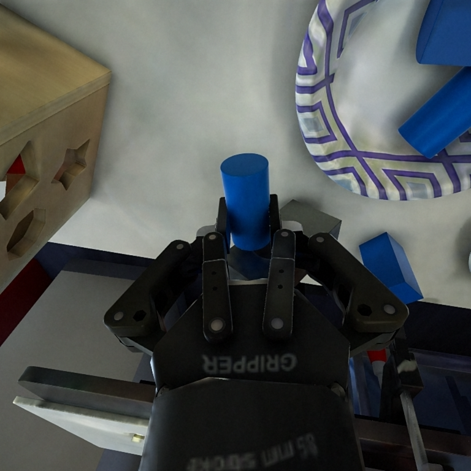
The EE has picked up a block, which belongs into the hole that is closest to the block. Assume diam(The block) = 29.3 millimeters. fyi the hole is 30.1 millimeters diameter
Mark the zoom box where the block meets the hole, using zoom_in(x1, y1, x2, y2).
zoom_in(180, 140, 340, 300)
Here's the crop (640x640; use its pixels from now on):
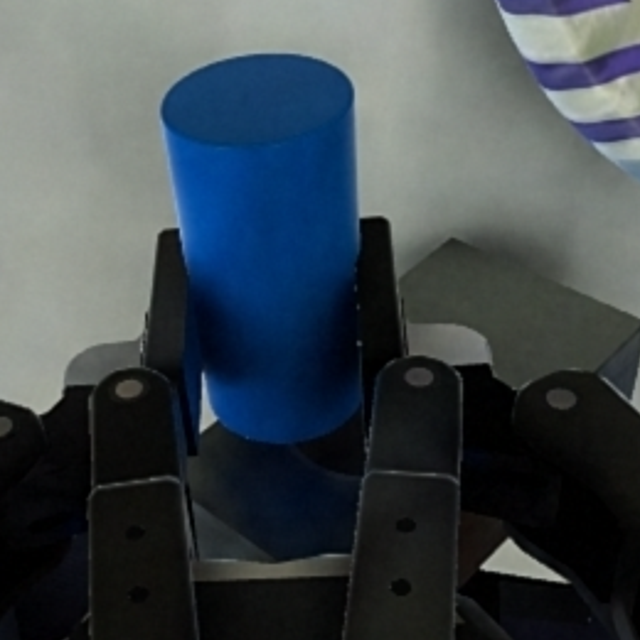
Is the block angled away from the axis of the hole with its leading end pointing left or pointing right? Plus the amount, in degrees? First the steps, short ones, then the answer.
Leading end at [285, 388]
50 mm back along its center line: [262, 154]
If it were straight, that would be at [267, 156]
The difference has a component of 5.8 px left
At about 6.43 px/mm, that's 5.8 / 6.43 = 0.9 mm
Its back end leans asin(0.9 / 50) = 1° that way, so its leading end points right
Answer: right, 1 degree
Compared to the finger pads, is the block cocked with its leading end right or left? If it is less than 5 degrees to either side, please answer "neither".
neither
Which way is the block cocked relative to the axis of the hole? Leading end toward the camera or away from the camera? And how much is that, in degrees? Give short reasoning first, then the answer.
If it were straight, the block would be seen about 46° from end-on
It's seen about 47° from end-on
Its back end leans 47 - 46 = 1° away from the camera, so its leading end points toward the camera
Answer: toward, 1 degree
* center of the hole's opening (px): [365, 418]
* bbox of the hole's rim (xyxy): [287, 365, 445, 476]
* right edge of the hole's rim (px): [445, 415]
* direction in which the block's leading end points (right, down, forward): [0.11, 0.74, 0.67]
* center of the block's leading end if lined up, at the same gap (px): [365, 382]
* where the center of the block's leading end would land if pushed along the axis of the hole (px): [288, 424]
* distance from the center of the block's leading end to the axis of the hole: 14.9 mm
